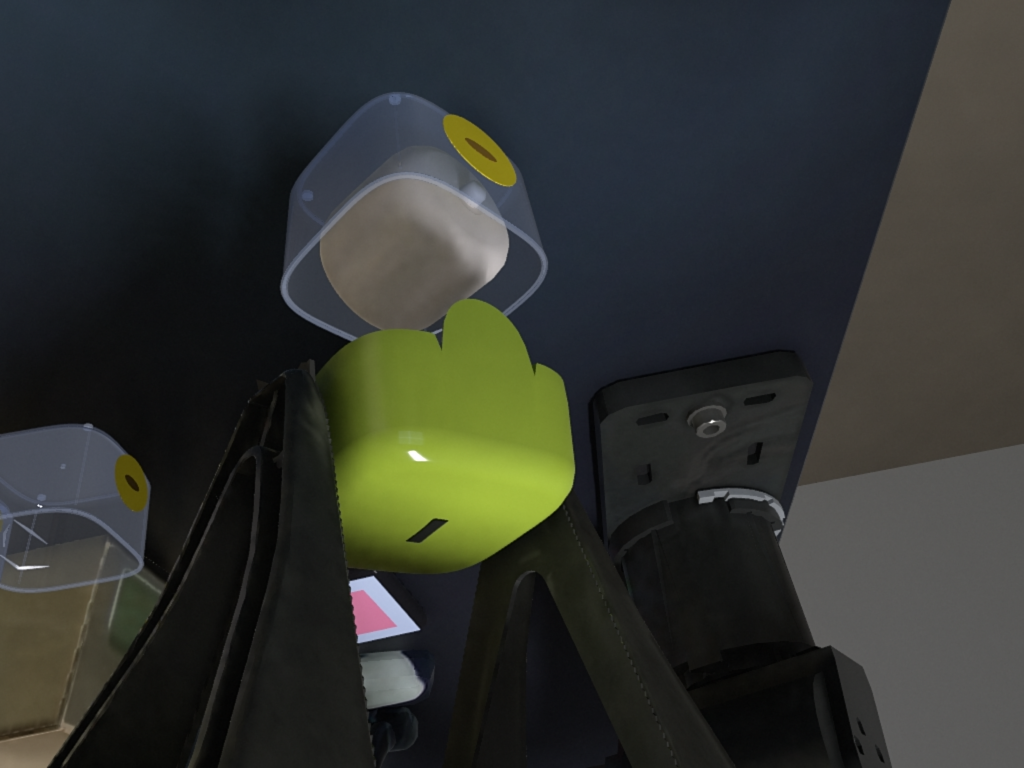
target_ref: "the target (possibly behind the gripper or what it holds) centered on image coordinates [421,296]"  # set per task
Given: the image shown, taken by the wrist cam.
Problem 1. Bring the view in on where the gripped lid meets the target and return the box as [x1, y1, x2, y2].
[220, 170, 750, 700]
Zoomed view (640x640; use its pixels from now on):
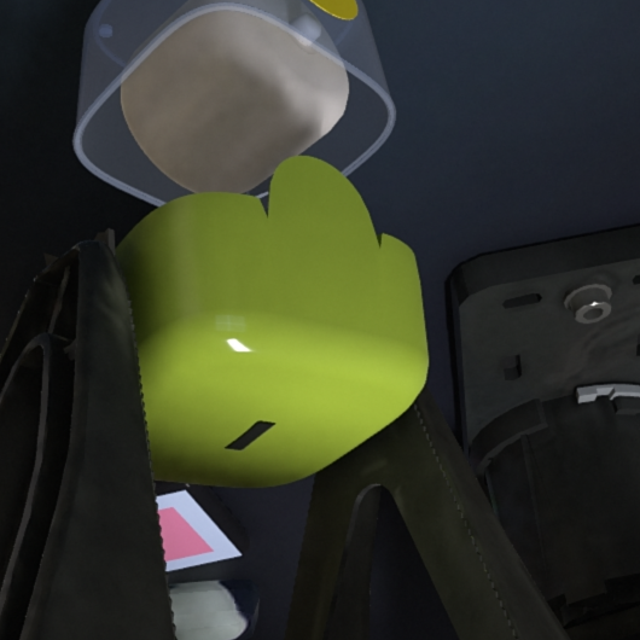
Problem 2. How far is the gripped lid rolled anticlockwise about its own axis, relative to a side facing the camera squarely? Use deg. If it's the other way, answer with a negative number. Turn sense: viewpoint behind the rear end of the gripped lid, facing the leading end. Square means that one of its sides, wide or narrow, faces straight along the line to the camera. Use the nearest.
-32
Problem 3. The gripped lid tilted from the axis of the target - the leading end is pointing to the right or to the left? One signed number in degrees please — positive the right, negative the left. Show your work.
Leading end at x=233, y=245
30 mm back along its center line: x=249, y=430
If it were straight, that would be at x=248, y=423
The difference has a component of 0.2 px to the left
At about 7.59 px/mm, that's 0.2 / 7.59 = 0.0 mm
Its rear end leans asin(0.0 / 30) = 0° that way
Answer: 0
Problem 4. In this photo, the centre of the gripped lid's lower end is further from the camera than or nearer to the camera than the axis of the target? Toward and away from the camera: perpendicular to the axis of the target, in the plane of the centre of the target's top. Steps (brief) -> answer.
Leading end at x=233, y=245, target at x=242, y=152
Gap along the axis ≈ 25.2 mm
Pushed straight on, it lands at x=222, y=126
Its miss has a component of 27.7 px nearer to the camera
Scale that way ≈ 4.19 px/mm
Offset = 27.7 / 4.19 = 6.6 mm
Answer: Nearer
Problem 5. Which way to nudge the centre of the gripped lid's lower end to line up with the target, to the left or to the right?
Right
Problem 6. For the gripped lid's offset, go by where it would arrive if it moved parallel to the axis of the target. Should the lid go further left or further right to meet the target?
right
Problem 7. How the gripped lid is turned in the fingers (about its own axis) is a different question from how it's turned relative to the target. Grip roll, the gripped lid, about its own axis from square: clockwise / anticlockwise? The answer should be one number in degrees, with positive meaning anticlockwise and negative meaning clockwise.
10
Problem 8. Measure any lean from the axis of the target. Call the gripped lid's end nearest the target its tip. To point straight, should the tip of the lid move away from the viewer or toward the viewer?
away
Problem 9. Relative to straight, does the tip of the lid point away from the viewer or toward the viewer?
toward
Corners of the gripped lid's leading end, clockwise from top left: x=288, y=149, x=341, y=166, x=189, y=321, x=141, y=312
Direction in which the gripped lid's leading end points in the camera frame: [-0.14, -0.83, 0.54]
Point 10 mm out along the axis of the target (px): x=247, y=196
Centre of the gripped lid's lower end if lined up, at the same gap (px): x=254, y=269
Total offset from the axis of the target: 7.2 mm
